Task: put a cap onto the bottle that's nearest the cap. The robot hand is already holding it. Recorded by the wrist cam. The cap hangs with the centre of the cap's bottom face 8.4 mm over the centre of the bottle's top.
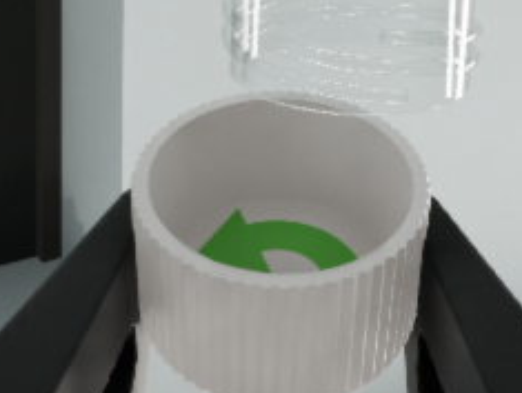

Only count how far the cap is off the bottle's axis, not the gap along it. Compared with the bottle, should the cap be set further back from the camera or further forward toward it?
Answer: Further back
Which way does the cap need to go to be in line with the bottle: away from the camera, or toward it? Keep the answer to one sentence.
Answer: It needs to go away from the camera.
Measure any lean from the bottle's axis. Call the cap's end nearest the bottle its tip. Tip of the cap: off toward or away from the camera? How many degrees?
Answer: Toward, 15°
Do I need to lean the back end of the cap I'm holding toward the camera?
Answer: Yes.
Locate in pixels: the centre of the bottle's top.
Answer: (348, 75)
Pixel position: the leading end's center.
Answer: (281, 174)
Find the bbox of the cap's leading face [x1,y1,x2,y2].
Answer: [130, 90, 429, 288]
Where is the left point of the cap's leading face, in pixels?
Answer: (133, 166)
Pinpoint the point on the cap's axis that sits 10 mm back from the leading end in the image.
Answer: (278, 248)
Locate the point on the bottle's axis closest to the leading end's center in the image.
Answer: (345, 144)
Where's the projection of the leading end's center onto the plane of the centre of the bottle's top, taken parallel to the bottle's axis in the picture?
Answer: (283, 98)
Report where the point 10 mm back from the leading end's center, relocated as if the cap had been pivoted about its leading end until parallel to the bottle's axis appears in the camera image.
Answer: (278, 262)
